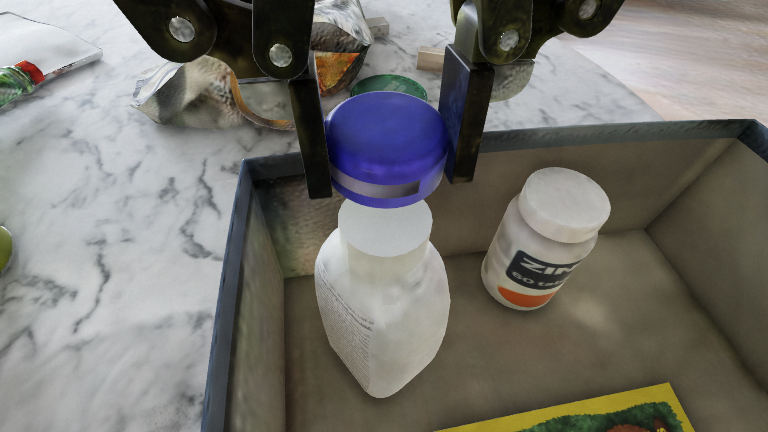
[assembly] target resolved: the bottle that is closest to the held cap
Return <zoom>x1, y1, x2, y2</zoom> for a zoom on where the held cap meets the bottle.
<zoom>300, 100, 520, 320</zoom>
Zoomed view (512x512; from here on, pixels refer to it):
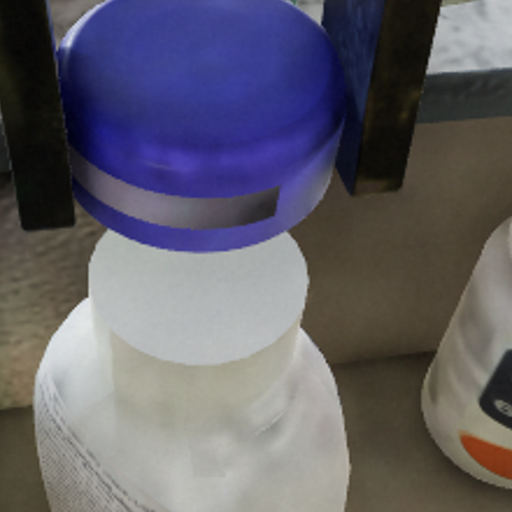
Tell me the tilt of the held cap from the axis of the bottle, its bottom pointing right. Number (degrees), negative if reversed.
-0.3
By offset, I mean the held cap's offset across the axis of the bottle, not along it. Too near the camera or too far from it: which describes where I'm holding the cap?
Too far from it.
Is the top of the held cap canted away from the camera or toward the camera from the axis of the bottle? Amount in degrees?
0.7° toward
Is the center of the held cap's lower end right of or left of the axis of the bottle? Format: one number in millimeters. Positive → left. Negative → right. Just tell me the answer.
1
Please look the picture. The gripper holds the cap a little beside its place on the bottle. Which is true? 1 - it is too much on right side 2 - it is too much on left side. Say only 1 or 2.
2
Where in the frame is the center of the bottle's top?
(198, 272)
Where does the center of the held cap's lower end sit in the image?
(197, 151)
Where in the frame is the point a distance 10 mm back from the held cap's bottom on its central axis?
(200, 99)
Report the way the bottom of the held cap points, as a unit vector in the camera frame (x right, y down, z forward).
[-0.04, 0.61, 0.79]
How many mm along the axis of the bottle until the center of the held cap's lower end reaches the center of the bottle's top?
24 mm
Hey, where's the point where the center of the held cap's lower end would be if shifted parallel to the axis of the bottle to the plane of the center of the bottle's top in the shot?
(192, 256)
